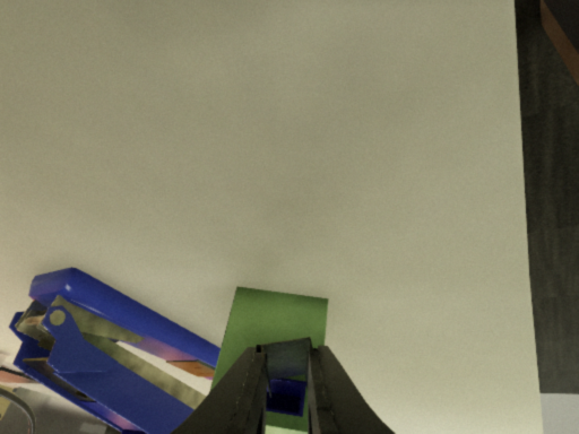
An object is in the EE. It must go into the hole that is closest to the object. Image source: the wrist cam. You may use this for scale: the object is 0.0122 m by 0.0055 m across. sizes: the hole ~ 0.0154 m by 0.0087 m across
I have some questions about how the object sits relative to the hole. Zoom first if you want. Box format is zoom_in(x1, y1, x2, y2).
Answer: zoom_in(240, 314, 360, 434)
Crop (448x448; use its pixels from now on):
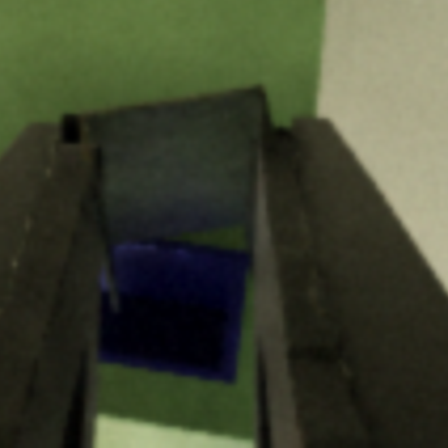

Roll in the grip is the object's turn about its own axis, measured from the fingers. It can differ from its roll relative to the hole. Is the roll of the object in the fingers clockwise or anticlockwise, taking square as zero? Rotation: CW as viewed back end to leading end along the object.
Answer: Anticlockwise

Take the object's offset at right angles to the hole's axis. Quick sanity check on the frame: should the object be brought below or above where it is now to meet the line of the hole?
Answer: Below

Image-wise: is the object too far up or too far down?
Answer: Too far up

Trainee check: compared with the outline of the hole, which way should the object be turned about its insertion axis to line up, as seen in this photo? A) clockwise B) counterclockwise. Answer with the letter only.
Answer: A

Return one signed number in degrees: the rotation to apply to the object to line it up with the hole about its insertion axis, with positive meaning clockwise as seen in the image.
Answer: 17

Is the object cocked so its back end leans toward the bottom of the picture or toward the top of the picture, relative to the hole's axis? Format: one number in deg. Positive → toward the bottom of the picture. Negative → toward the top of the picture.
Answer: 0

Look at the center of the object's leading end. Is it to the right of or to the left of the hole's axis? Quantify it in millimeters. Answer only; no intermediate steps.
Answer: 3.8 mm right

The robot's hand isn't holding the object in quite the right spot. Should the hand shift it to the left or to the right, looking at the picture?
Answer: It should shift it to the left.
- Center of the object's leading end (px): x=181, y=264
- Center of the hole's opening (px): x=136, y=299
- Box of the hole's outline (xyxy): [36, 231, 233, 371]
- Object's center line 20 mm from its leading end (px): x=179, y=199
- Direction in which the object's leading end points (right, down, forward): [0.01, 0.60, 0.80]
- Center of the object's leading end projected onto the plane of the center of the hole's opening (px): x=182, y=273
